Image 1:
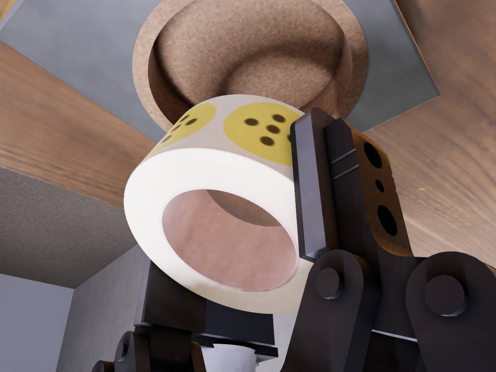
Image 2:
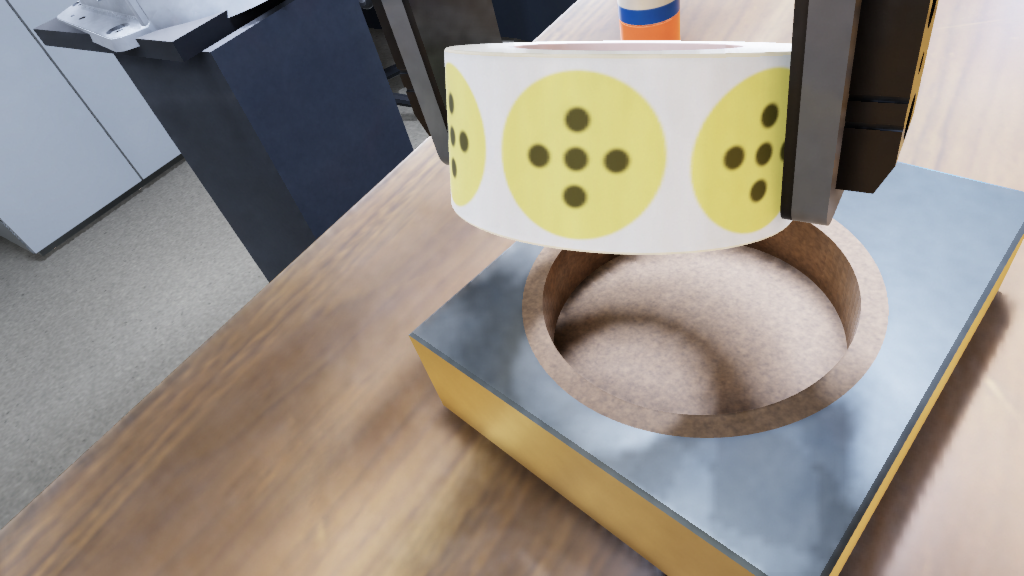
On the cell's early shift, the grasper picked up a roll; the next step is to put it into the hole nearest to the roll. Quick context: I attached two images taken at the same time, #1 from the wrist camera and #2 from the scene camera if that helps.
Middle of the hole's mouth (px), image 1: (250, 86)
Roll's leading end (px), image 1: (255, 183)
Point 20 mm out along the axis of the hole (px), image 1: (252, 129)
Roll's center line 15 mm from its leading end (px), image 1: (241, 214)
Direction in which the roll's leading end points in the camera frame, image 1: [0.31, -0.62, 0.72]
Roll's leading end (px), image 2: (615, 198)
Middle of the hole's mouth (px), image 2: (690, 285)
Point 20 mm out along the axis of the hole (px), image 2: (690, 217)
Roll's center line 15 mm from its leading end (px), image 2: (620, 119)
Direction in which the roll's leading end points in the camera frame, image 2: [0.01, 0.92, 0.39]
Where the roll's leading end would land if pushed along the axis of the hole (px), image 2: (627, 303)
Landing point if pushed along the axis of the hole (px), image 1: (252, 117)
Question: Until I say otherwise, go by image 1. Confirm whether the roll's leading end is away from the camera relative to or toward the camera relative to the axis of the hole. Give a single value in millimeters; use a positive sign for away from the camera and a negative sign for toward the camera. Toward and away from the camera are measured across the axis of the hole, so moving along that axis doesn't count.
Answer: 14.9
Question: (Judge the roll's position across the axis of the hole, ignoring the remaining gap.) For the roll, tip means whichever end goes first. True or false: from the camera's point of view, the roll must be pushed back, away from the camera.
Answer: False
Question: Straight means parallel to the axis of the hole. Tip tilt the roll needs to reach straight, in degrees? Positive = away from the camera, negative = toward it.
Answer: -15.3°
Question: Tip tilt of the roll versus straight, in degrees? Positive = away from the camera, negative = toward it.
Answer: +15.3°
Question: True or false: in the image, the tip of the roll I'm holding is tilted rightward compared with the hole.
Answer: True
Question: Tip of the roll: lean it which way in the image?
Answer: Left
